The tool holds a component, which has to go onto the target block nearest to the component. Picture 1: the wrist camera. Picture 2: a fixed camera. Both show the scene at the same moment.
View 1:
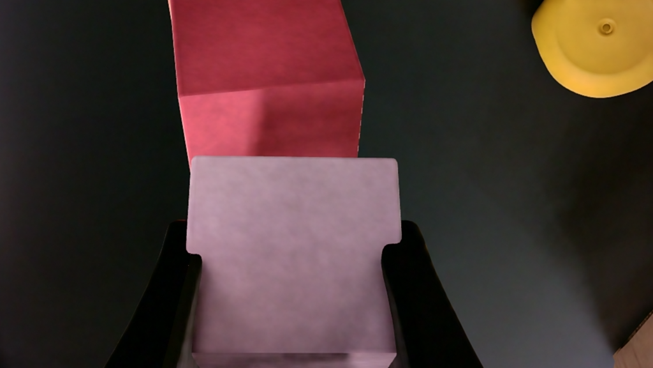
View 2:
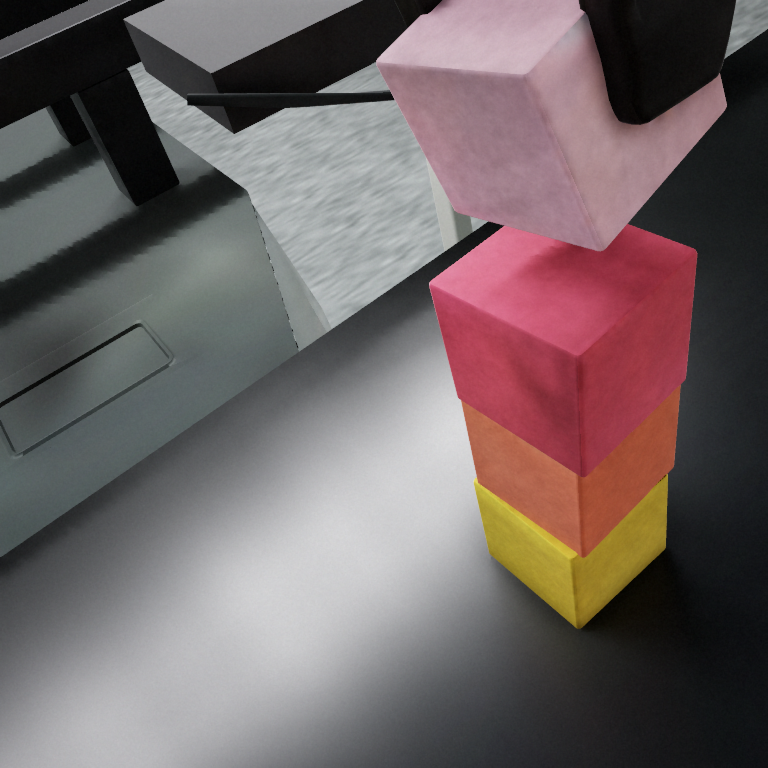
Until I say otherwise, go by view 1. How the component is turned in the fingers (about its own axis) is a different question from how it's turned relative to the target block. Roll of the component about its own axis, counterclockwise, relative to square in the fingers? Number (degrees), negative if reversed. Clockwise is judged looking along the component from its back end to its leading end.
-1

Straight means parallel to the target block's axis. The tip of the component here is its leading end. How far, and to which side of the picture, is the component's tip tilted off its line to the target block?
10° to the right

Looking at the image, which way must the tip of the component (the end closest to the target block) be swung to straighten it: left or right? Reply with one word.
left

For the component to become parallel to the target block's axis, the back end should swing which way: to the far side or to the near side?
near side

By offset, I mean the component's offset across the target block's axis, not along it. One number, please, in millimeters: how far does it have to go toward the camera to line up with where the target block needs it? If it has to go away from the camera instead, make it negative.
-6.9 mm

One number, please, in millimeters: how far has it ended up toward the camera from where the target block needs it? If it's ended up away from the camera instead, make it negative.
+6.9 mm

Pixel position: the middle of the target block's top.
(275, 147)

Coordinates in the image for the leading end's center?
(292, 195)

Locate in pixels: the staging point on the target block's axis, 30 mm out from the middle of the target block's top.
(296, 268)

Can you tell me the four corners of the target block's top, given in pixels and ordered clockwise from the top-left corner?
(176, 96), (368, 77), (355, 188), (195, 208)

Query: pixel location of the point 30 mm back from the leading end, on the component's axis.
(292, 355)

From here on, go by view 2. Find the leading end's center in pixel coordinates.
(583, 164)

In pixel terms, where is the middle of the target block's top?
(558, 265)

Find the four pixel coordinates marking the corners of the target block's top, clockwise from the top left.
(425, 281), (546, 190), (702, 248), (574, 360)

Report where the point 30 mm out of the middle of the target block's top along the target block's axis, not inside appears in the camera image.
(547, 120)

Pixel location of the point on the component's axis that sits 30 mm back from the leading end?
(522, 11)

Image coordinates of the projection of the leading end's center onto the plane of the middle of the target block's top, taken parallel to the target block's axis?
(587, 247)

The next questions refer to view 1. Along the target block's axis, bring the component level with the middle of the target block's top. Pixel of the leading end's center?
(279, 124)

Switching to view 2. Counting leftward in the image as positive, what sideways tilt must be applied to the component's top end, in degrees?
-15°

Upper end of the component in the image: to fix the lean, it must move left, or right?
right

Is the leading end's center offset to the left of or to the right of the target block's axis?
right
